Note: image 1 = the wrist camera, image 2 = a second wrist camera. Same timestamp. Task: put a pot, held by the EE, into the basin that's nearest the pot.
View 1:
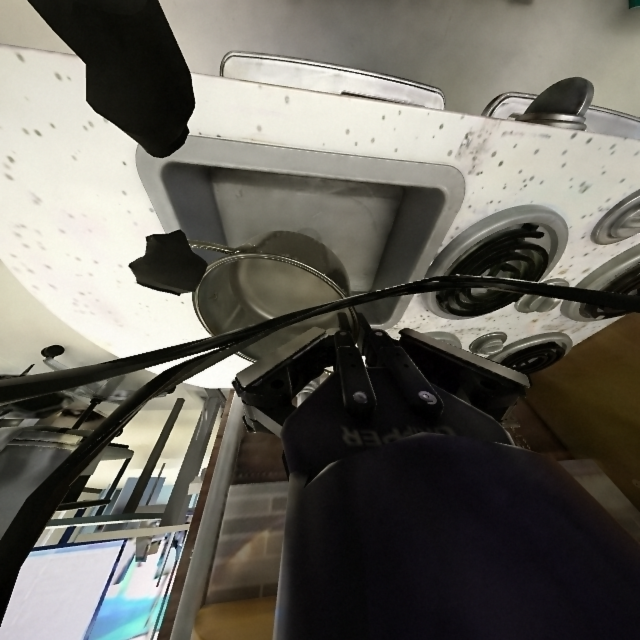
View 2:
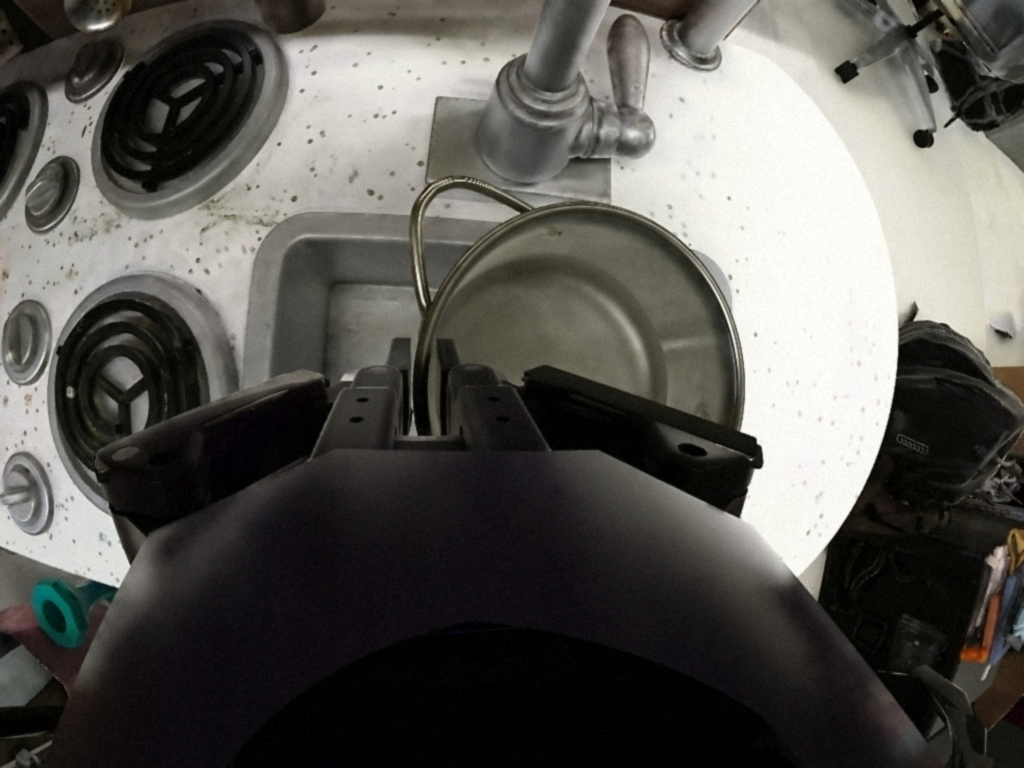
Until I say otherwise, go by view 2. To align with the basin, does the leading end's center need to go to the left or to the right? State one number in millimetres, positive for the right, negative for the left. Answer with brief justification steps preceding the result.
Leading end at (542, 388), basin at (500, 412)
Gap along the axis ≈ 10.8 mm
Pushed straight in, it lands at (537, 388)
Its miss has a component of 37.4 px to the right
Scale that way ≈ 2.08 px/mm
Offset = 37.4 / 2.08 = 18.0 mm
=> -18.0
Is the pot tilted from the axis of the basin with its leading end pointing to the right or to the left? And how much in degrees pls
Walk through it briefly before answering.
Leading end at (542, 388)
10 mm back along its center line: (551, 388)
If it were straight, that would be at (547, 388)
The difference has a component of 4.0 px to the right
At about 2.24 px/mm, that's 4.0 / 2.24 = 1.8 mm
Its rear end leans asin(1.8 / 10) = 10° that way, so its leading end points to the left
=> left, 10°
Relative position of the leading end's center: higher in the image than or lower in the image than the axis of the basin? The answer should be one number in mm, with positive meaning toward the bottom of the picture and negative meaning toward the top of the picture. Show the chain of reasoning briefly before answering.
Leading end at (542, 388), basin at (500, 412)
Gap along the axis ≈ 10.8 mm
Pushed straight in, it lands at (537, 388)
Its miss has a component of 24.5 px toward the top of the picture
Scale that way ≈ 2.11 px/mm
Offset = 24.5 / 2.11 = 11.6 mm
=> -11.6
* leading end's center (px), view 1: (292, 286)
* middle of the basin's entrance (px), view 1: (309, 270)
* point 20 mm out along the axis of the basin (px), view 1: (310, 281)
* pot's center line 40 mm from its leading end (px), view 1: (283, 312)
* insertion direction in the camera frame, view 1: [-0.06, -0.70, 0.71]
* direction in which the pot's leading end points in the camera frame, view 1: [0.12, -0.70, 0.70]
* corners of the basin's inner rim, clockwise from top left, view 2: (283, 236), (713, 275), (693, 562), (270, 556)
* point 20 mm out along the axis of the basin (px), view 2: (506, 415)
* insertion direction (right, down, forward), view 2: [-0.15, 0.00, 0.99]
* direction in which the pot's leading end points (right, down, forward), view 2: [-0.32, 0.01, 0.95]
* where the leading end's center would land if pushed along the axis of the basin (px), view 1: (293, 280)
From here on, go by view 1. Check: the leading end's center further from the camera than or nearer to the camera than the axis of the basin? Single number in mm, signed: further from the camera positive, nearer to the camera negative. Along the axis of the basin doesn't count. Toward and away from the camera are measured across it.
12.6
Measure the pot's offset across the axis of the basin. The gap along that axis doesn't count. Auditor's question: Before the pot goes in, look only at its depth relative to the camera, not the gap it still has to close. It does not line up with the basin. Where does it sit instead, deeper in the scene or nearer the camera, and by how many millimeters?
Deeper in the scene, 12.6 mm
